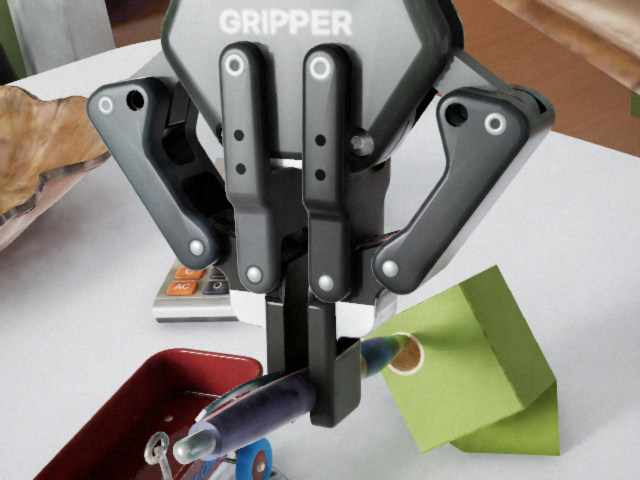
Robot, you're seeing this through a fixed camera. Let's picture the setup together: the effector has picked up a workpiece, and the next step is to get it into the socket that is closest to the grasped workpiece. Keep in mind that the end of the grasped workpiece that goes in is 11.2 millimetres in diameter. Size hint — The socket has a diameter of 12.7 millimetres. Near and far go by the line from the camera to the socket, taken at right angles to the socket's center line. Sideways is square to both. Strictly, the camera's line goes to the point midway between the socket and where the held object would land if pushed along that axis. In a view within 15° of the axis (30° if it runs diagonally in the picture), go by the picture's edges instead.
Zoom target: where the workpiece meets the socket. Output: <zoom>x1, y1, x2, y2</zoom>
<zoom>340, 260, 460, 380</zoom>
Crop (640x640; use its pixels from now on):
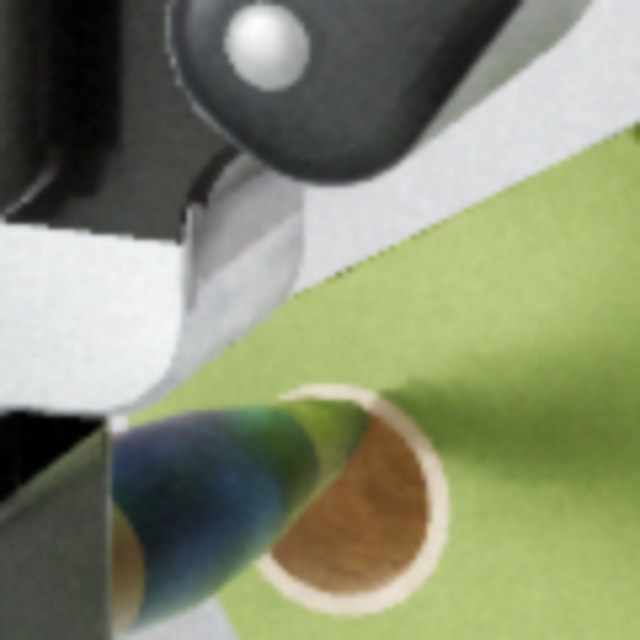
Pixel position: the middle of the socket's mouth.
(338, 499)
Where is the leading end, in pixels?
(352, 418)
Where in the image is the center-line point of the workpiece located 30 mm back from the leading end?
(164, 514)
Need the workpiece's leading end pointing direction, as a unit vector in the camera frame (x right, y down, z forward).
[0.44, -0.12, 0.89]
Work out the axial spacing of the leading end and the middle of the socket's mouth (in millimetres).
2.1 mm
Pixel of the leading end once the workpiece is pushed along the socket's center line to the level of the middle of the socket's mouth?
(365, 411)
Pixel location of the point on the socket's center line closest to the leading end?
(326, 507)
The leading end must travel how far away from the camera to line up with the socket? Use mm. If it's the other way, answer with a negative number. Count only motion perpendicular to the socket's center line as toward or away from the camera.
4.8
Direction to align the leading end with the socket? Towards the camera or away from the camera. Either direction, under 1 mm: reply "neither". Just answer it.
Away
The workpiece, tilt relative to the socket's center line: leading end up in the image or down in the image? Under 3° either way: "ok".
ok
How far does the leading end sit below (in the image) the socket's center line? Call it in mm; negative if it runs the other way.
-4.0
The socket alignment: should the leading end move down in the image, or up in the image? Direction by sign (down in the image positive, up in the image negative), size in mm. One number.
4.0
